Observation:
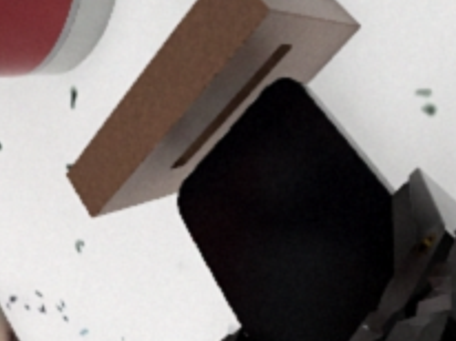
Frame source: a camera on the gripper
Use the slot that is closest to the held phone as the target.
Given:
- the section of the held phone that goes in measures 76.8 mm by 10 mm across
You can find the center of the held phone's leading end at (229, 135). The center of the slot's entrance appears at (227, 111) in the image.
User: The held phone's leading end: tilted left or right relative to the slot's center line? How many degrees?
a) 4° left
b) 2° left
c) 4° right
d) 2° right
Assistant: c
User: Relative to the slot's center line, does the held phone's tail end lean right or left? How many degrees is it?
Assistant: 4° left
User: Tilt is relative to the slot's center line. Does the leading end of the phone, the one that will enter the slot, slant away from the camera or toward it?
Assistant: away
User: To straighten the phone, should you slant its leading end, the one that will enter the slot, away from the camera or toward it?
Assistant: toward
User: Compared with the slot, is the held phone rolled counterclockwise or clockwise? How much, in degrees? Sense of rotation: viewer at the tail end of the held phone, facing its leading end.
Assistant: 5° clockwise
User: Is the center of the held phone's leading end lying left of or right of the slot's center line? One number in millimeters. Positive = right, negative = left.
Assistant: -6
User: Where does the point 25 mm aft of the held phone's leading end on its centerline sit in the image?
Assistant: (259, 181)
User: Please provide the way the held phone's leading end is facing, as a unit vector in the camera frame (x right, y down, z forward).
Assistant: [-0.45, -0.61, 0.65]
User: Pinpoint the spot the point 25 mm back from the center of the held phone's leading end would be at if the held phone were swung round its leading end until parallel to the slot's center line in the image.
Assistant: (266, 183)
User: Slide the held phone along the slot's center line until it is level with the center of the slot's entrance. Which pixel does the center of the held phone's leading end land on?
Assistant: (217, 119)
